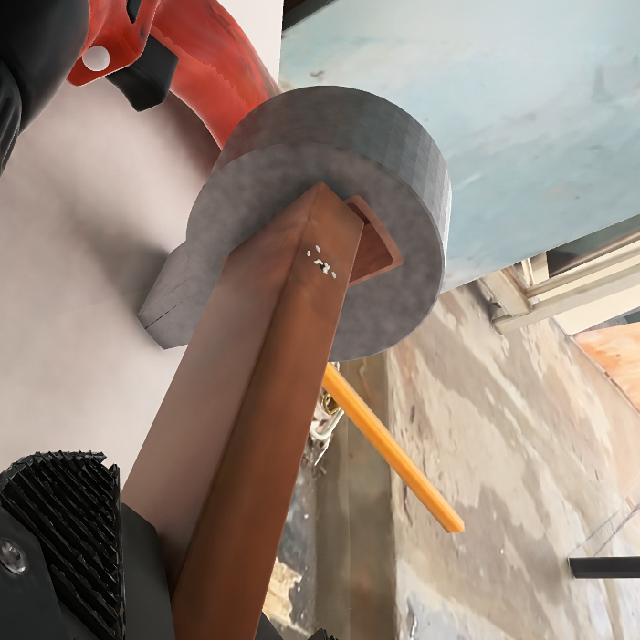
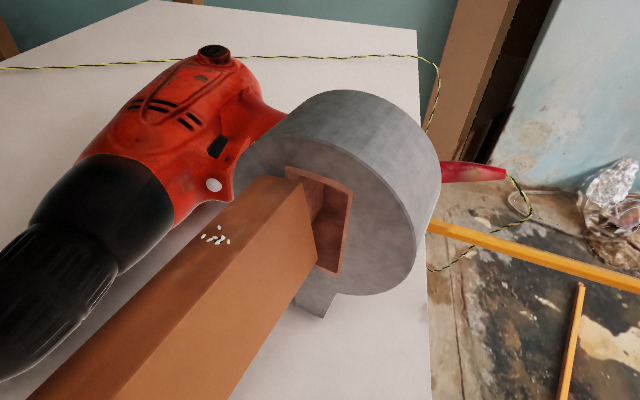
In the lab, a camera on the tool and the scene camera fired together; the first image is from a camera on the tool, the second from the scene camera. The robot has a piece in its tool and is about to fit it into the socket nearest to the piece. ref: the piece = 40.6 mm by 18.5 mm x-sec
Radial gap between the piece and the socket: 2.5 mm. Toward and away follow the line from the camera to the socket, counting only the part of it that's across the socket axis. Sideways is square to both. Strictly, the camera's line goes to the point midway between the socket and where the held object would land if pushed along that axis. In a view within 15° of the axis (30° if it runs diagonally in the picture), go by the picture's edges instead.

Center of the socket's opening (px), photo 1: [310, 261]
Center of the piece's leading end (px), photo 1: [294, 239]
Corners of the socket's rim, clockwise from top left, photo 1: [228, 260], [355, 200], [397, 262], [270, 316]
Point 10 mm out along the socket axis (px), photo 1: [305, 280]
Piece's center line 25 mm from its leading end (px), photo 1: [277, 287]
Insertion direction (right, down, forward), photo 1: [0.24, -0.56, 0.79]
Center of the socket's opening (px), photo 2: [314, 226]
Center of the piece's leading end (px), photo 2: [290, 219]
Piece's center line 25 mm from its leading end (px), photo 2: [253, 265]
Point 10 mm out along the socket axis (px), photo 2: [302, 243]
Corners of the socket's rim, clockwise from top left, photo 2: [288, 170], [349, 192], [337, 274], [288, 252]
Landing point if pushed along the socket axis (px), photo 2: [293, 216]
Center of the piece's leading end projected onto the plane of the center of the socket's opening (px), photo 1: [295, 235]
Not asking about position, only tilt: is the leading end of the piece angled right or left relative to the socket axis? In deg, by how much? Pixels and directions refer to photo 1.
1 degree right
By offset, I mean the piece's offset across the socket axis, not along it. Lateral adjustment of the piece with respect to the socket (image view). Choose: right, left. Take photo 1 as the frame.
Right
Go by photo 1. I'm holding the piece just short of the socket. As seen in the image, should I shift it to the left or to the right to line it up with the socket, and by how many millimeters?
To the right, 6.6 mm
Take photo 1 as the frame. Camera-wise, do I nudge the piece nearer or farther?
farther
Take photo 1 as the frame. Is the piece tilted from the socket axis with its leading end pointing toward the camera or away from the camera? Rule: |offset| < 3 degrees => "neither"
neither
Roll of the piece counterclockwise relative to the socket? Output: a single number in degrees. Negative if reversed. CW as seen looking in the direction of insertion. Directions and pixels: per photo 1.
12
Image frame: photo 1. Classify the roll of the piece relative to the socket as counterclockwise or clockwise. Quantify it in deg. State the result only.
12 degrees counterclockwise
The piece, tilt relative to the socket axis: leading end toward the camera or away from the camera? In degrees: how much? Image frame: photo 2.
1 degree toward
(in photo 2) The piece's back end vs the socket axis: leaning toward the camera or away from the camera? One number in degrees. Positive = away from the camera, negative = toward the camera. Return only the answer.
1
